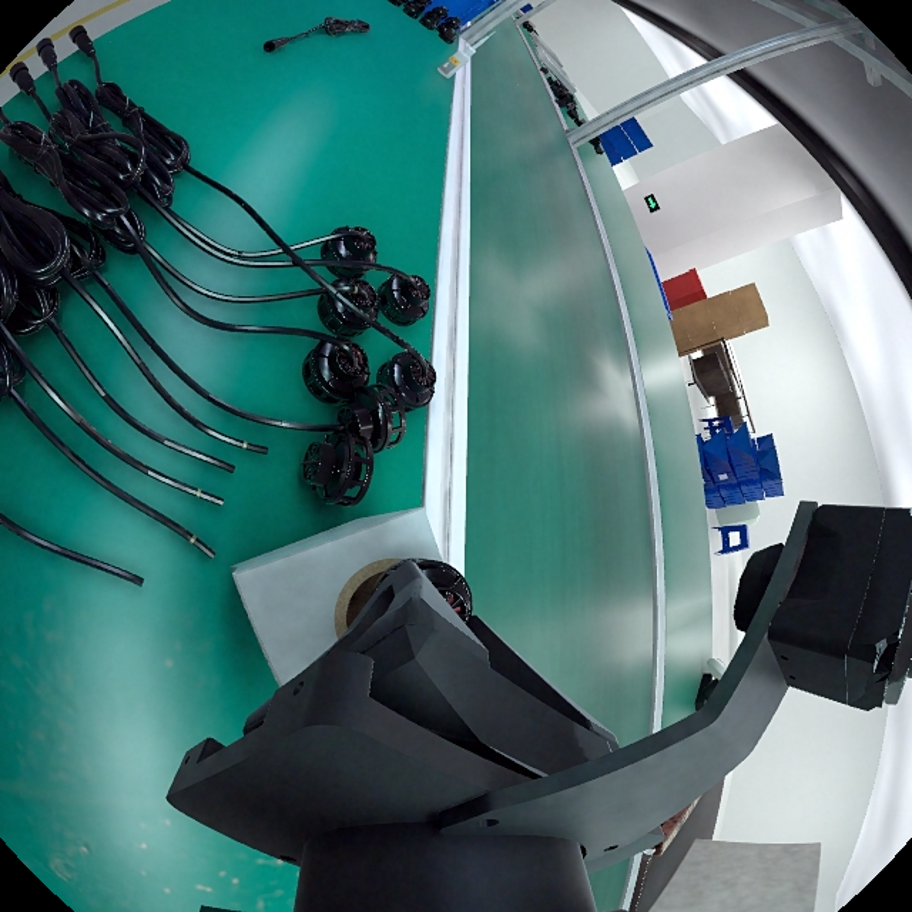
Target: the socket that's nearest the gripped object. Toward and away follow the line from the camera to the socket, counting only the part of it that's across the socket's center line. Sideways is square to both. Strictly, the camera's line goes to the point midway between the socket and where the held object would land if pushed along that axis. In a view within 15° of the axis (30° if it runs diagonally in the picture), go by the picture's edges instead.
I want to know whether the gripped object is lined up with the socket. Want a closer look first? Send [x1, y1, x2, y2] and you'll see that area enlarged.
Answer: [290, 510, 530, 750]
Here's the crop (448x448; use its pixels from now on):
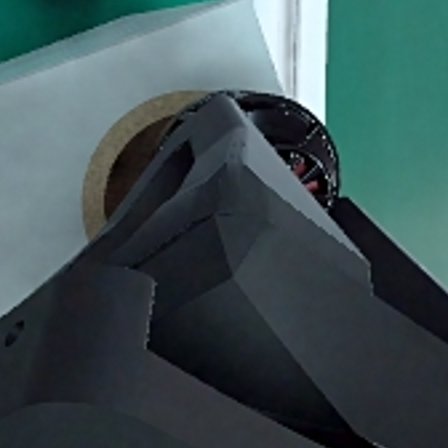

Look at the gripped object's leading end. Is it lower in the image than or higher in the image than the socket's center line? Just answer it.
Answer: Higher

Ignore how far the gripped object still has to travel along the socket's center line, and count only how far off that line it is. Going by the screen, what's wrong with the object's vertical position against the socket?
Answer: It's high

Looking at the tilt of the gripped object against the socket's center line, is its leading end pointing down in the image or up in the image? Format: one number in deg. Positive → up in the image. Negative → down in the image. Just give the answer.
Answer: 1

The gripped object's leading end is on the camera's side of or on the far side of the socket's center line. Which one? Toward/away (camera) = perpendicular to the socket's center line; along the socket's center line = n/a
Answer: Far side
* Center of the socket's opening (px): (194, 201)
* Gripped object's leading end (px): (232, 174)
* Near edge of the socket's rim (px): (114, 160)
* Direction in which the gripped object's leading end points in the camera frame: [-0.47, 0.14, 0.87]
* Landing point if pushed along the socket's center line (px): (227, 172)
